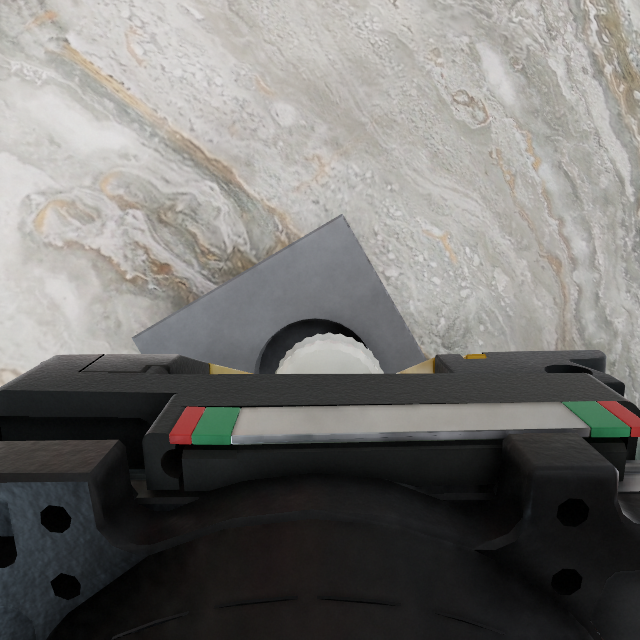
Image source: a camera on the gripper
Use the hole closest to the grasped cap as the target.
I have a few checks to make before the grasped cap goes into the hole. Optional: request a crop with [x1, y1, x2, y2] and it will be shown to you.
[160, 220, 460, 520]
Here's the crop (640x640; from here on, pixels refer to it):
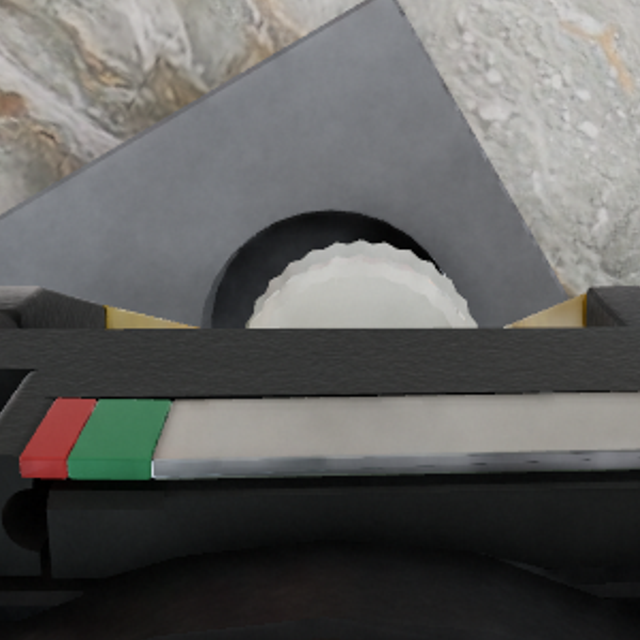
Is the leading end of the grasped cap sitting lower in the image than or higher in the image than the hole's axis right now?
Lower
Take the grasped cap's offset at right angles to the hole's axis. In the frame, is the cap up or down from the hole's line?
It's down from the line in the frame.
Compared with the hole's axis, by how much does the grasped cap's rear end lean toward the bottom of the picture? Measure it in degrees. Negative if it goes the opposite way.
-1.1
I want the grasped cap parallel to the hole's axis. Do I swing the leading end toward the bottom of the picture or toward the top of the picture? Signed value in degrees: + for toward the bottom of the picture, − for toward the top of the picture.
-1.1
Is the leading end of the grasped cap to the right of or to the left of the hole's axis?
Right
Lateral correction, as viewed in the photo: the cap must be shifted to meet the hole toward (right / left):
Left
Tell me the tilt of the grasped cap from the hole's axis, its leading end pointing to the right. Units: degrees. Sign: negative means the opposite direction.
1.0
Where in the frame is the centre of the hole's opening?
(331, 342)
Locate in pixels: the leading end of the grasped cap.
(361, 359)
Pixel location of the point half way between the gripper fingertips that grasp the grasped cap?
(355, 370)
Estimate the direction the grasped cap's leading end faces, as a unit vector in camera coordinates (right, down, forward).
[0.03, -0.02, 1.00]
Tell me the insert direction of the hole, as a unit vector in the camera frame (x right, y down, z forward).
[0.02, -0.04, 1.00]
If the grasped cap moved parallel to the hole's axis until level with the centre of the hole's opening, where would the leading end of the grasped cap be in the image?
(361, 358)
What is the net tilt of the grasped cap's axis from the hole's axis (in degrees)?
1.5°
